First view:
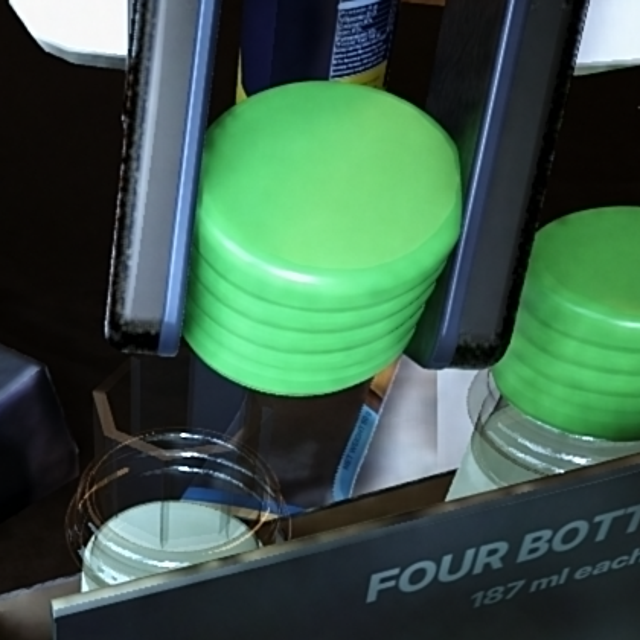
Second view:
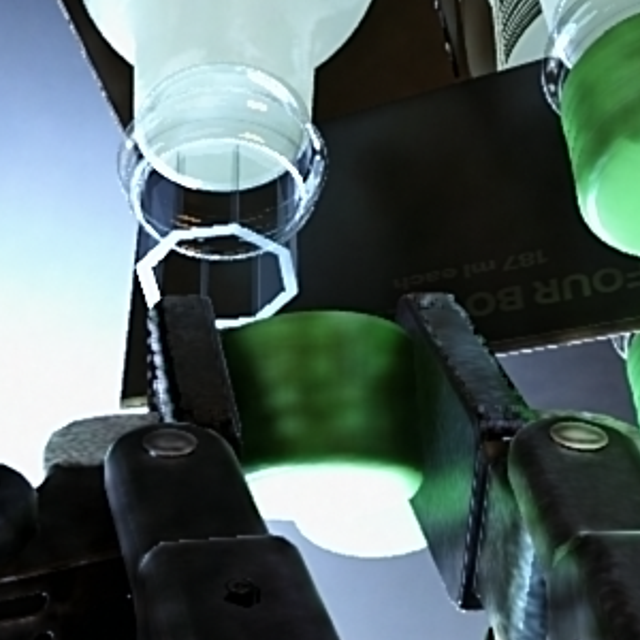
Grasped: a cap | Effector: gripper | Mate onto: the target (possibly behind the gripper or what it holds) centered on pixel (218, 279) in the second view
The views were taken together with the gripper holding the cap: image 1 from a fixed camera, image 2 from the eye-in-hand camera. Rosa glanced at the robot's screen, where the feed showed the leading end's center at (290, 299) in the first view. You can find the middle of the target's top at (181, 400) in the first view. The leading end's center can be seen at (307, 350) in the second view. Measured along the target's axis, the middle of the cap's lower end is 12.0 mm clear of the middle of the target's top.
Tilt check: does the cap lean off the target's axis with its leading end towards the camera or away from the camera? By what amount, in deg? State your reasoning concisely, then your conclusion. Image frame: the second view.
If it were straight, the cap would be seen about 52° from end-on
It's seen about 69° from end-on
Its rear end leans 69 - 52 = 17° away from the camera, so its leading end points towards the camera
Answer: Towards, 17°
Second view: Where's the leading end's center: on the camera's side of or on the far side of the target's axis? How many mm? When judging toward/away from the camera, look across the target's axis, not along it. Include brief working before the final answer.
The second view: leading end at (307, 350), target at (218, 279)
The first view: leading end at (290, 299), target at (181, 400)
Let g be the gap along the axis, d the offset away from the second view's camera, and s the offset to the right in the second view
s ≈ 10.8 mm
In the second view it looks 8.2 mm out along the axis: 0.76 g + 0.65 d - 0.03 s = 8.2
In the first view it looks 10.6 mm out along the axis: 0.77 g - 0.63 d + 0.07 s = 10.6
Solving: g = 12.0 mm, d = -0.9 mm
Answer: Camera's side, 0.9 mm
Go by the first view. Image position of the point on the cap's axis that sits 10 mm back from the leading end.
(311, 232)
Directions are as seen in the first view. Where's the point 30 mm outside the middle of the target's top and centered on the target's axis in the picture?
(193, 149)
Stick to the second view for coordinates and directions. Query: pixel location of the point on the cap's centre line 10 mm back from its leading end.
(313, 430)
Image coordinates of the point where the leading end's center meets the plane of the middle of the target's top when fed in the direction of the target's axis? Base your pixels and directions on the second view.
(305, 274)
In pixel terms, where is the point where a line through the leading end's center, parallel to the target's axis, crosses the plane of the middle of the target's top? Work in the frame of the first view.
(278, 390)
